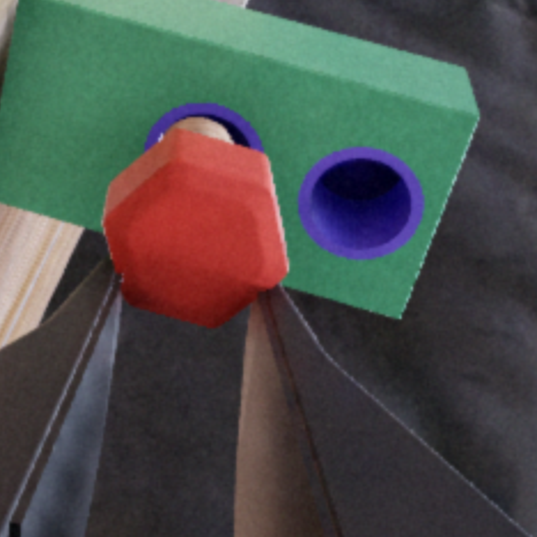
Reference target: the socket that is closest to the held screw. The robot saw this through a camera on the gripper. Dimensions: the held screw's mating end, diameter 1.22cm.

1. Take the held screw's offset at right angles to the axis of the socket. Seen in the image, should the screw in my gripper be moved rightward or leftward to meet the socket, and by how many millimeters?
Rightward, 1.7 mm

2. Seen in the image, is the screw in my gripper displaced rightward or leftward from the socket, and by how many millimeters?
Leftward, 1.7 mm

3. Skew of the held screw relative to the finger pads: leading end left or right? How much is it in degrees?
Left, 1.8 degrees

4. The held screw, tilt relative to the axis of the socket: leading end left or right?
Left

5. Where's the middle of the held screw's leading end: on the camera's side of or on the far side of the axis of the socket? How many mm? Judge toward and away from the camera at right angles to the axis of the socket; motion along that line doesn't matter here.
Camera's side, 4.3 mm

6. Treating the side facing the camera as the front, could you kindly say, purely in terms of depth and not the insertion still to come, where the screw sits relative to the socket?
In front of it
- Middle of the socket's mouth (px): [203, 160]
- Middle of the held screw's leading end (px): [196, 150]
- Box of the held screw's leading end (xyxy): [159, 115, 234, 184]
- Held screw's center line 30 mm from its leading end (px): [195, 235]
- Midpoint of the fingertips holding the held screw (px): [192, 305]
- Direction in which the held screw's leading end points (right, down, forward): [0.06, -0.42, 0.90]
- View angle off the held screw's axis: 23.1 degrees
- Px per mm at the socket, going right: 5.9
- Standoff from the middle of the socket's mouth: 7.2 mm
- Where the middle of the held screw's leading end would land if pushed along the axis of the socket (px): [202, 134]
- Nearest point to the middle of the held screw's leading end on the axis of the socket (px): [198, 176]
